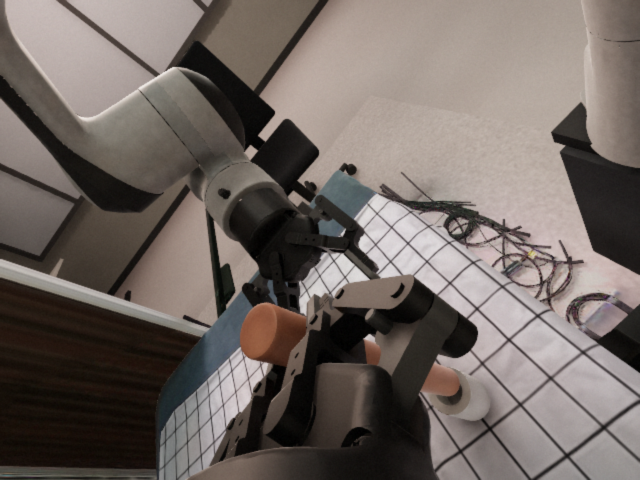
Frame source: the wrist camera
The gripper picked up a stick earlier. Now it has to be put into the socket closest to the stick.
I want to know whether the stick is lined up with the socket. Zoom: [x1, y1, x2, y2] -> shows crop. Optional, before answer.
[410, 330, 510, 430]
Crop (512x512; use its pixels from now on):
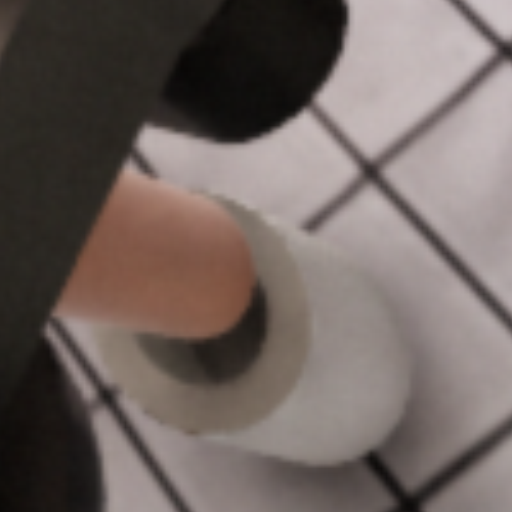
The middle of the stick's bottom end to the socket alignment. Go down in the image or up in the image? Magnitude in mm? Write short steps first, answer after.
Leading end at [187, 264], socket at [195, 307]
Gap along the axis ≈ 2.8 mm
Pushed straight in, it lands at [193, 267]
Its miss has a component of 37.2 px up in the image
Scale that way ≈ 5.48 px/mm
Offset = 37.2 / 5.48 = 6.8 mm
Answer: 6.8 mm down
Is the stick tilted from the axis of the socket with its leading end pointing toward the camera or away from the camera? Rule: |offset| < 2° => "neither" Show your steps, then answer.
If it were straight, the stick would be seen about 24° from end-on
It's seen about 19° from end-on
Its back end leans 24 - 19 = 5° toward the camera, so its leading end points away from the camera
Answer: Away
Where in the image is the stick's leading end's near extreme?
[255, 290]
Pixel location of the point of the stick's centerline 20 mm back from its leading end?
[148, 253]
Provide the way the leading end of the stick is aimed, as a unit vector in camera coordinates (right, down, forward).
[0.62, 0.40, 0.68]
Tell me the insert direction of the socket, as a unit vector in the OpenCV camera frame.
[0.66, 0.44, 0.61]
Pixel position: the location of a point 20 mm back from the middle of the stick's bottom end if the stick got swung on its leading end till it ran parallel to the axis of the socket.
[141, 245]
